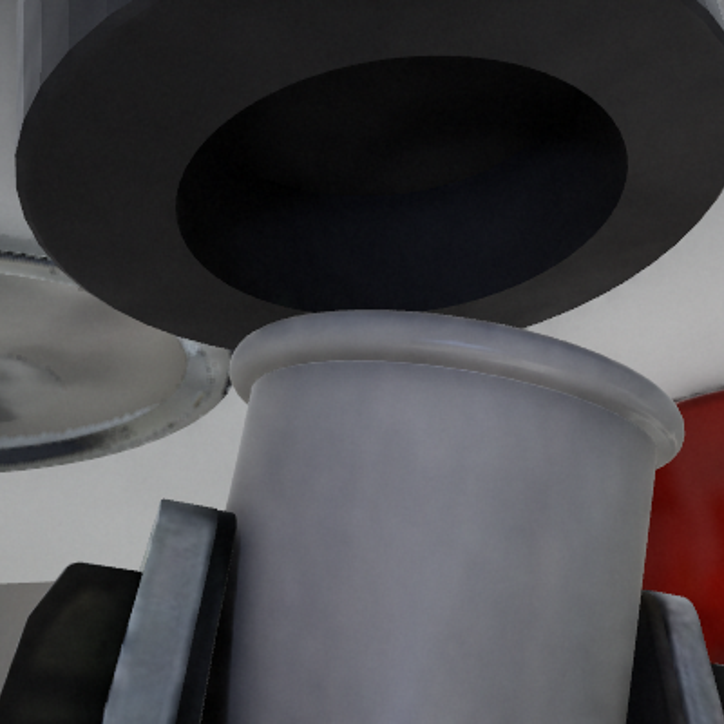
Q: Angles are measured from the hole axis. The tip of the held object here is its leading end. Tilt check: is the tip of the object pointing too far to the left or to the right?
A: right
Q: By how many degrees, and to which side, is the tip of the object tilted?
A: 19° to the right
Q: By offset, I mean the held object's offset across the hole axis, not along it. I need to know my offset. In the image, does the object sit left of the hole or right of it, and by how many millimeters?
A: Right of it, 2 mm
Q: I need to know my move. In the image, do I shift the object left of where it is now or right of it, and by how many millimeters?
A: Left of it, 2 mm
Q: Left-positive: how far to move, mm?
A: 2 mm
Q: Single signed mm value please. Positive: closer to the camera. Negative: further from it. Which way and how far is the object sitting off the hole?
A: -1
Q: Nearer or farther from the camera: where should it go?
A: nearer
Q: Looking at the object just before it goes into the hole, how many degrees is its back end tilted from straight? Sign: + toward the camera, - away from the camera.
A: -4°
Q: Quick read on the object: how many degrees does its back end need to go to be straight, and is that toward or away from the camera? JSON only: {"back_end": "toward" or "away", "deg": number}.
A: {"back_end": "toward", "deg": 4}
